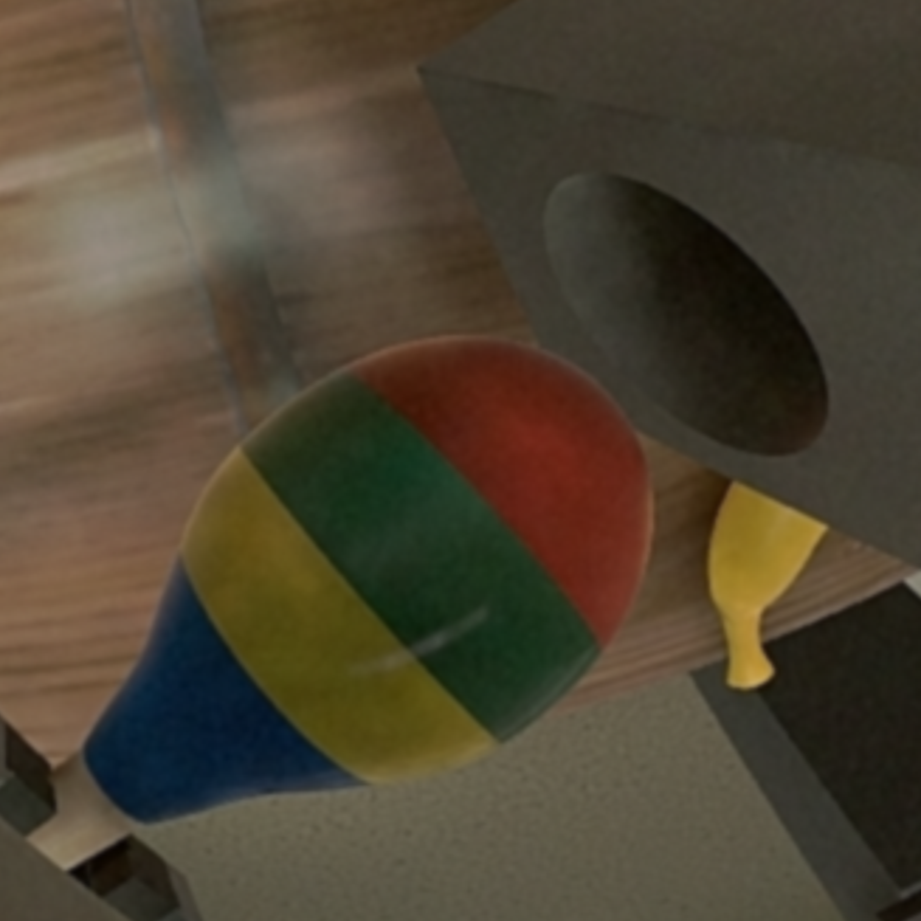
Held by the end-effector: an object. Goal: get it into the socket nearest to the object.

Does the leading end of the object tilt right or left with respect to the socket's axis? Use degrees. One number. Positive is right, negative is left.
1

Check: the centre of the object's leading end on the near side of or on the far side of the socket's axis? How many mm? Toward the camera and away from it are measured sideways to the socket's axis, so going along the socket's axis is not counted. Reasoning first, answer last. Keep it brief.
Leading end at (602, 396), socket at (675, 324)
Gap along the axis ≈ 18.9 mm
Pushed straight in, it lands at (682, 317)
Its miss has a component of 10.7 px to the near side
Scale that way ≈ 2.91 px/mm
Offset = 10.7 / 2.91 = 3.7 mm
Answer: near side, 3.7 mm
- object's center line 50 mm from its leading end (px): (341, 618)
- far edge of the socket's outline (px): (624, 374)
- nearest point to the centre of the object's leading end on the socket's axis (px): (595, 401)
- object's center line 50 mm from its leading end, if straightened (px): (345, 624)
